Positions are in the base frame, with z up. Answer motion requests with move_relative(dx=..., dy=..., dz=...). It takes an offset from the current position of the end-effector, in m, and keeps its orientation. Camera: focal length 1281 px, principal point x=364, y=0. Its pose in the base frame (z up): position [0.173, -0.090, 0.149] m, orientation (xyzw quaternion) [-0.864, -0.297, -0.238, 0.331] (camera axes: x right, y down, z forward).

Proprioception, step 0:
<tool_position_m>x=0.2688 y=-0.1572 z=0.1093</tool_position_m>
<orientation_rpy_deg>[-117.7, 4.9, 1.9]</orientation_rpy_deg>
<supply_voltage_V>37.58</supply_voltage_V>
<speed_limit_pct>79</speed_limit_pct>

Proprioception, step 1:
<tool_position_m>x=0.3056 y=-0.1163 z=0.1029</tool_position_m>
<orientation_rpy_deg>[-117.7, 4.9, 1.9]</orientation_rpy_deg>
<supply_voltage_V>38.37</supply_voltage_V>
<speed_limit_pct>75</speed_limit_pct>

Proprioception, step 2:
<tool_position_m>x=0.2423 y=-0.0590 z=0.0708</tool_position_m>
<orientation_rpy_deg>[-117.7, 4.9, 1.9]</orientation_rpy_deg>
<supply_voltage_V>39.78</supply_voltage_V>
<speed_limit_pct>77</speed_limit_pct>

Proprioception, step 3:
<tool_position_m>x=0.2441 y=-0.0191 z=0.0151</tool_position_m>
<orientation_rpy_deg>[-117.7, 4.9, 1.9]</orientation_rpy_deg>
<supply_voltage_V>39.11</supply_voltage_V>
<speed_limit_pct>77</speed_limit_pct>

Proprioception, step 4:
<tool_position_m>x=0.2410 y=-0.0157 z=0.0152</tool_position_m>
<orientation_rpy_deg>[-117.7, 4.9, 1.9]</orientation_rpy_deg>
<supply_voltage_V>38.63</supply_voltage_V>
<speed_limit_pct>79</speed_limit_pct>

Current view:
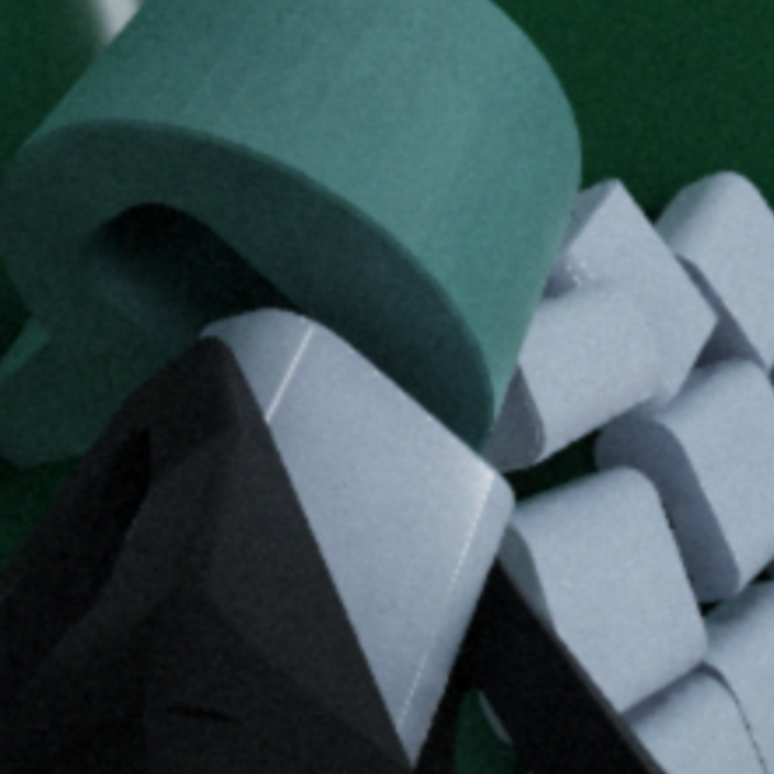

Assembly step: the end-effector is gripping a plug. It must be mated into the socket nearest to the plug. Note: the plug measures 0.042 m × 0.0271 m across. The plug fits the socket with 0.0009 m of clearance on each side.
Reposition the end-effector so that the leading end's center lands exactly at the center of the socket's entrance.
move_relative(dx=-0.0159, dy=0.0045, dz=-0.0120)
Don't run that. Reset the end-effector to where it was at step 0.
move_relative(dx=0.0278, dy=-0.1415, dz=0.0941)
